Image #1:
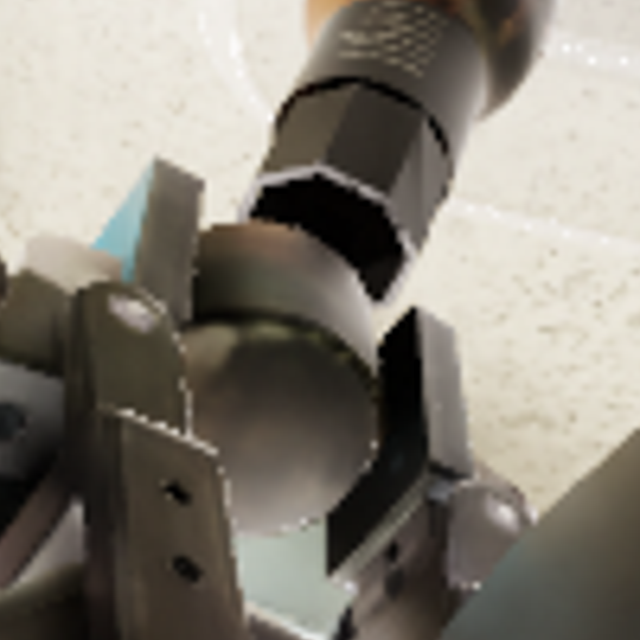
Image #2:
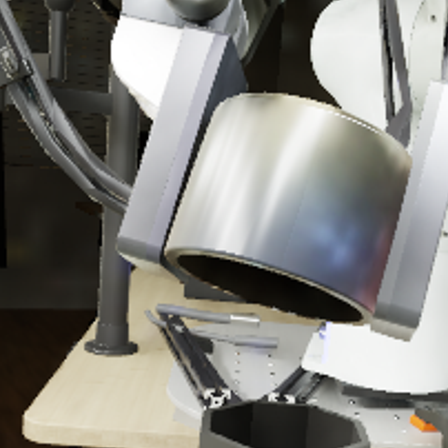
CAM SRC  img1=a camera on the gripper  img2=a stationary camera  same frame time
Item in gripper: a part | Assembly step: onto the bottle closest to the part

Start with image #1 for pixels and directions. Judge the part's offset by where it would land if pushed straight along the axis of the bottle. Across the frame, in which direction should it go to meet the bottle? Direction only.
right
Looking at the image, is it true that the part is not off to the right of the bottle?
Yes
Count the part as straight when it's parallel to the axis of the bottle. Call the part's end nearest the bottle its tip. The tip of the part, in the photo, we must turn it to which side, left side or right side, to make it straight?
right
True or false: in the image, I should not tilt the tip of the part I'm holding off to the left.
True
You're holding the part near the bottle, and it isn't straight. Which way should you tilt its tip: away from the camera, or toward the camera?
toward
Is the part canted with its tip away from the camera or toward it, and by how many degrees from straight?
Tip away from the camera, 18°
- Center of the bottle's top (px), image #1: (322, 244)
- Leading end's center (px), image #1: (246, 331)
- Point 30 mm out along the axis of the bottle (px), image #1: (258, 384)
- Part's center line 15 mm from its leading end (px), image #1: (246, 391)
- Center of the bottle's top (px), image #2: (284, 426)
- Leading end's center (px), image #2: (268, 292)
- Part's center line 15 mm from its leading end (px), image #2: (297, 200)
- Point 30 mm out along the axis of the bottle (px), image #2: (302, 238)
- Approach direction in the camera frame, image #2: [-0.09, 0.98, 0.20]
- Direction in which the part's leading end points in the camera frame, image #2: [-0.29, 0.95, -0.13]
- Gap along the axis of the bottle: 21.5 mm
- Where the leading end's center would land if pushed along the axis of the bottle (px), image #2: (256, 426)
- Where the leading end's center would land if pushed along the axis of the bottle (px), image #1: (293, 236)
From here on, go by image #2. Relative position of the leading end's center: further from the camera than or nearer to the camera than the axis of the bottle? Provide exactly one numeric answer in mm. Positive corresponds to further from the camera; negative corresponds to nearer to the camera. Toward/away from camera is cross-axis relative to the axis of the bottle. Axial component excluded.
-1.2
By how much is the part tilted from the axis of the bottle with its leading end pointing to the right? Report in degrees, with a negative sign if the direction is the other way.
-11
